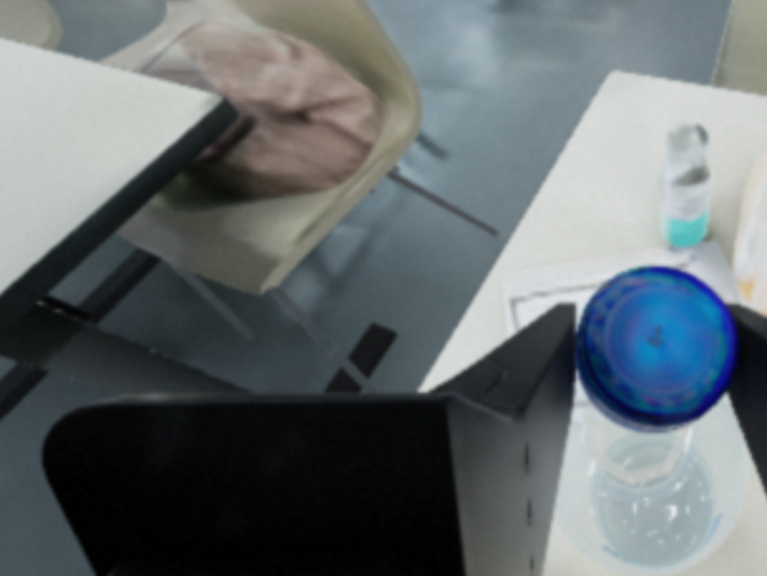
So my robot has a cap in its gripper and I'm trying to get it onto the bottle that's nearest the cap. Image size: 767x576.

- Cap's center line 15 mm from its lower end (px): (659, 339)
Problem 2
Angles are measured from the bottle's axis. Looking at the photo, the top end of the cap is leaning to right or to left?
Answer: right
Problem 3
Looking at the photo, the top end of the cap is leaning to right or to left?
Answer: right
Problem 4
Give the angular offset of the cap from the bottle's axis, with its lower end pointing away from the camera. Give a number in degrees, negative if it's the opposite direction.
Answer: 10
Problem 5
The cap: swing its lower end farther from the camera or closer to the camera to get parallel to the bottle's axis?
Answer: Closer
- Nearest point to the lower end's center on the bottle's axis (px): (628, 391)
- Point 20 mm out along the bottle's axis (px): (630, 398)
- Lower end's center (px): (649, 356)
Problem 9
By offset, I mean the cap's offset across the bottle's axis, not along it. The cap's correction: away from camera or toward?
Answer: Toward the camera.
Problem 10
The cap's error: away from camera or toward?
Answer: Away from the camera.
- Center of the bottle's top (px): (635, 421)
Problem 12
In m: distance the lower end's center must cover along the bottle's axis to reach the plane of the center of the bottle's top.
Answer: Can't tell exactly when looking along the axis: roughly 0.0190 to 0.0330 m. A look from the side would help.
